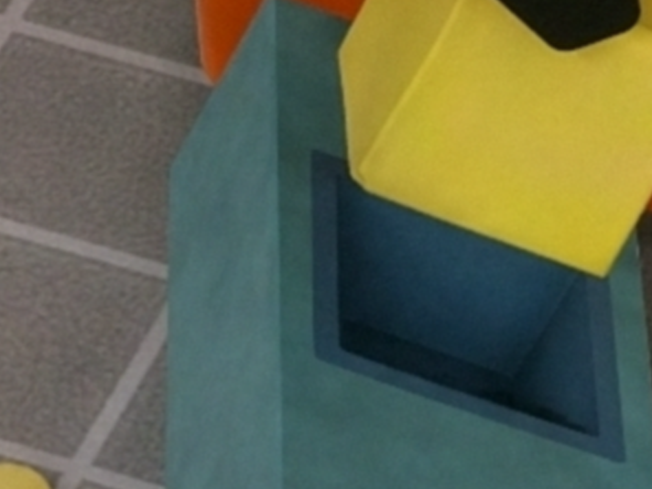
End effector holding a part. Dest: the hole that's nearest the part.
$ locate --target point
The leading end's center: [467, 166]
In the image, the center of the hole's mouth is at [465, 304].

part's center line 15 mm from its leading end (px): [520, 66]
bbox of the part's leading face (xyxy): [333, 53, 606, 283]
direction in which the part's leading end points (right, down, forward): [-0.44, 0.81, 0.40]
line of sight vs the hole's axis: 57 degrees

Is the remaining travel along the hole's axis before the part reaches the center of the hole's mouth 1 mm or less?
no
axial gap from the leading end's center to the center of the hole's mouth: 20 mm
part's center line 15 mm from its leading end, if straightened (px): [521, 76]
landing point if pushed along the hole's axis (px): [397, 283]

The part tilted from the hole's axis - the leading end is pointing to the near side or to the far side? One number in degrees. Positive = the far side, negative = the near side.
-8

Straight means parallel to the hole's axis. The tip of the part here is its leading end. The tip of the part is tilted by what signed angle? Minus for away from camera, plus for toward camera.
+8°

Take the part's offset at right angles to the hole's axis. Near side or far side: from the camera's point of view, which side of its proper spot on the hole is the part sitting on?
Near side

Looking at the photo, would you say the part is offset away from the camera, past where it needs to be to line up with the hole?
No

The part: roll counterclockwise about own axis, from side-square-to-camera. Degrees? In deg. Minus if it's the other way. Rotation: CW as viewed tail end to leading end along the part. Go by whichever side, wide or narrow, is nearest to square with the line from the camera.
+17

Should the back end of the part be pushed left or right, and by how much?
Right, 3°

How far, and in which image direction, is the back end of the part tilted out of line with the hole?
3° to the left
